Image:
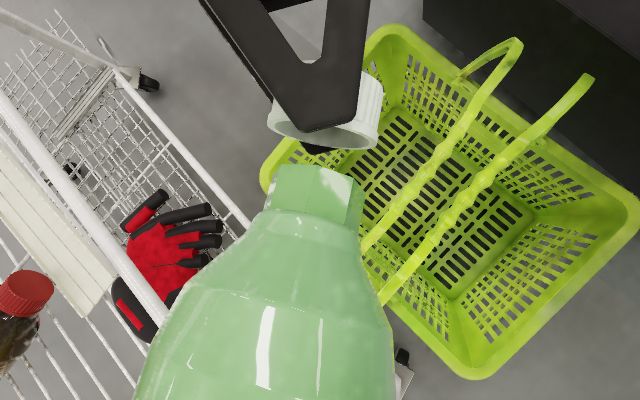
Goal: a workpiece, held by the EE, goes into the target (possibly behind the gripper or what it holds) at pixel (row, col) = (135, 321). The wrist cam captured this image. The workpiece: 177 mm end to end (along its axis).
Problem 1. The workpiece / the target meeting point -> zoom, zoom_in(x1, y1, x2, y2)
zoom_in(140, 20, 520, 400)
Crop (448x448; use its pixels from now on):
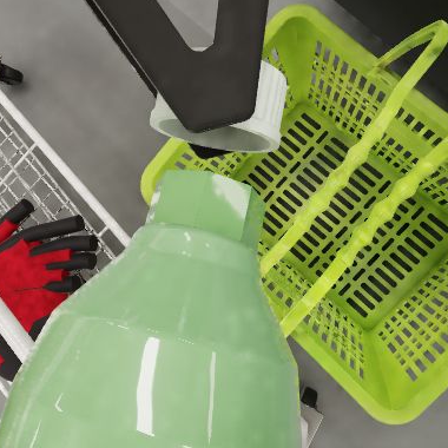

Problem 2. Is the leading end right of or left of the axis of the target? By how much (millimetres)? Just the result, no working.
Right, 2 mm

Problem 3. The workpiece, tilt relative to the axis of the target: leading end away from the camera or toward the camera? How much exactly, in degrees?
Away, 16°

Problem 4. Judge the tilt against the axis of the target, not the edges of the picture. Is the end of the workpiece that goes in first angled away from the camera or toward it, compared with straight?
away

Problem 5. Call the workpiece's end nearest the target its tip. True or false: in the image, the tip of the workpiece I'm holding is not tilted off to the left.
True

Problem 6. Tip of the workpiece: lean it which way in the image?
Left

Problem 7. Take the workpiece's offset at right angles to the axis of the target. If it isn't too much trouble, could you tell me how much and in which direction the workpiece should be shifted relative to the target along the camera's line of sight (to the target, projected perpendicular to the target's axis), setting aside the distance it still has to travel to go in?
3 mm away from the camera

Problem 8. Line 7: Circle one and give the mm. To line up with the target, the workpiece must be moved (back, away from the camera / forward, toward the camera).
Back, away from the camera, 3 mm

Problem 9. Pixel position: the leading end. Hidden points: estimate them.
(210, 193)

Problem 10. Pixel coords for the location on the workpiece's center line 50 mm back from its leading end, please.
(157, 417)

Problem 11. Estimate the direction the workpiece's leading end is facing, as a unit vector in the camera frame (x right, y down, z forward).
[0.22, -0.93, 0.30]

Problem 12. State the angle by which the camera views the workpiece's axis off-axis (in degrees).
70°

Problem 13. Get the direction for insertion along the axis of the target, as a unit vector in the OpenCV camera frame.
[0.18, -0.98, 0.02]

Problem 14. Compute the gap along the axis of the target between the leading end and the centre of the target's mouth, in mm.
14 mm

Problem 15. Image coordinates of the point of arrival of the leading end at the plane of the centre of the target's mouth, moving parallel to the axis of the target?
(221, 134)
